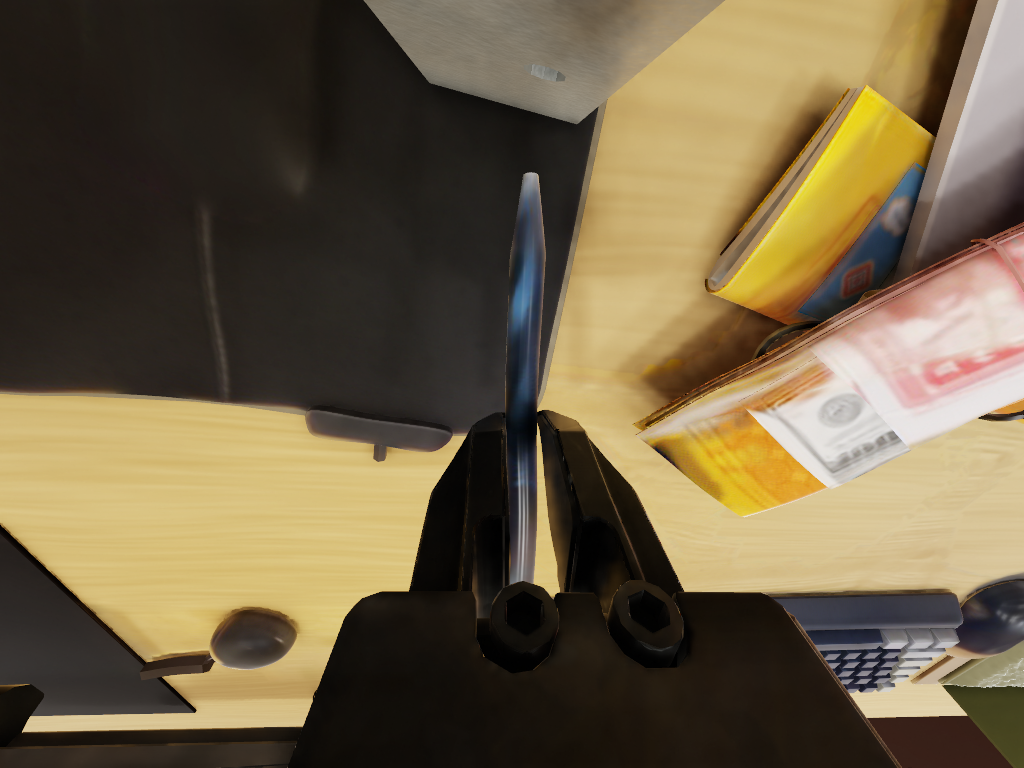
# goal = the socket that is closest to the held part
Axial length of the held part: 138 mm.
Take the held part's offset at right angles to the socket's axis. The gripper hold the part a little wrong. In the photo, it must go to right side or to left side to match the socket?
Left side

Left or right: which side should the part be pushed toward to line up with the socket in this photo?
left

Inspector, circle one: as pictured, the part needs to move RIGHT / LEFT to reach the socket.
Left

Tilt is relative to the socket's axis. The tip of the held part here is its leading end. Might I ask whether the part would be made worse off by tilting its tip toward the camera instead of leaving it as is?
No

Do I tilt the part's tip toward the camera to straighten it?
Yes.

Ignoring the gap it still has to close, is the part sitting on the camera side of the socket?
Yes

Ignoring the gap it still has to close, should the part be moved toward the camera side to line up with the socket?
No

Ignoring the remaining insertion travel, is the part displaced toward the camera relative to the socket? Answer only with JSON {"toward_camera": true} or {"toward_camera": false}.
{"toward_camera": true}

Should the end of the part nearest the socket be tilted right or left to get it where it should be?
right
